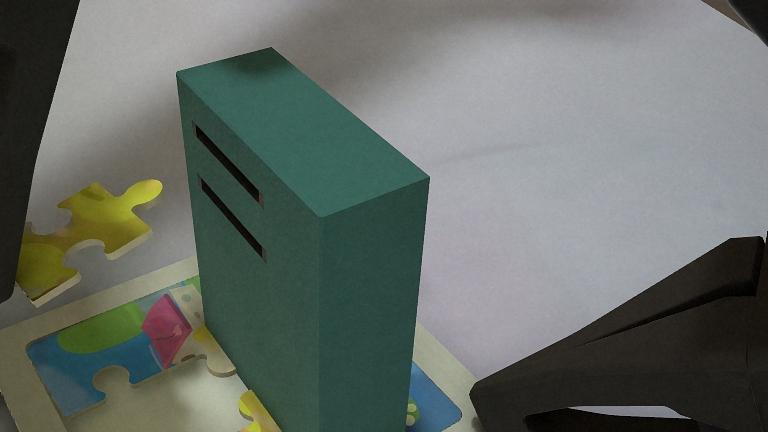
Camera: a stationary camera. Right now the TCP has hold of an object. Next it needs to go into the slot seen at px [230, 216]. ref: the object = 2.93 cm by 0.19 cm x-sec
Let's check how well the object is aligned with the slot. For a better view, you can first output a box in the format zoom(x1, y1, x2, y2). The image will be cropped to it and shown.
zoom(0, 0, 370, 370)
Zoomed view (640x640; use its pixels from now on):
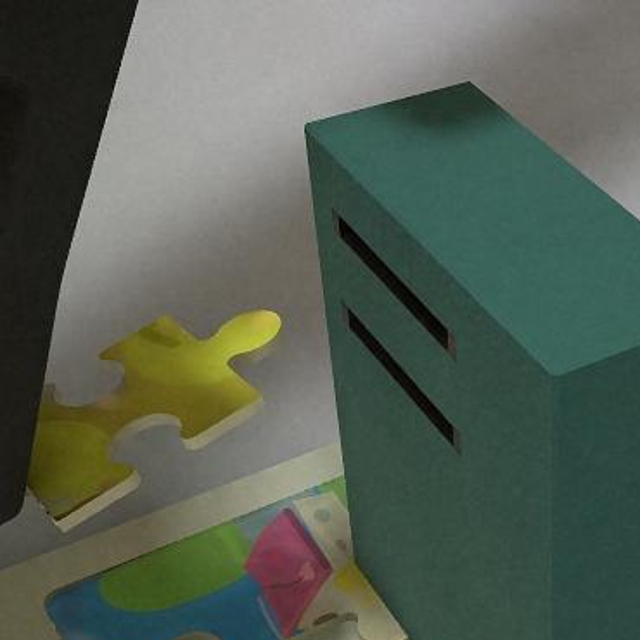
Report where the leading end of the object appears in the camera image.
x=279, y=319
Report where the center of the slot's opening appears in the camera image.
x=398, y=374
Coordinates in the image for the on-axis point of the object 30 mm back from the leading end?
x=84, y=435
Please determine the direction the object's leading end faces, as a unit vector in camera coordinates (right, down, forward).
[0.74, -0.52, 0.42]
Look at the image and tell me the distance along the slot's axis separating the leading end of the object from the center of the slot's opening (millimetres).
8.6 mm
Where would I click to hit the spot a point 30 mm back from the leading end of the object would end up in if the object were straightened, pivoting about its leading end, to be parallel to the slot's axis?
x=61, y=389
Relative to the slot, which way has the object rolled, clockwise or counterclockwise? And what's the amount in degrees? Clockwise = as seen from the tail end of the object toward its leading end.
Counterclockwise, 7°
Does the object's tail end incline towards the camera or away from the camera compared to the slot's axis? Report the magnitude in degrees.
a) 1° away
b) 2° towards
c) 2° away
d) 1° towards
c
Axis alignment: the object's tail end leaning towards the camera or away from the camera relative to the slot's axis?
Away
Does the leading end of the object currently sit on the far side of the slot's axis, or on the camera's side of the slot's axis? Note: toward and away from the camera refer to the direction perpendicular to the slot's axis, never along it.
Far side
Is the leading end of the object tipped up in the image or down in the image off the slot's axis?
Up
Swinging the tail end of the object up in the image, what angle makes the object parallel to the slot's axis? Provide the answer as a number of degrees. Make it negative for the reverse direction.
13
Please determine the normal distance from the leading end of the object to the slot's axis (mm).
19.3 mm
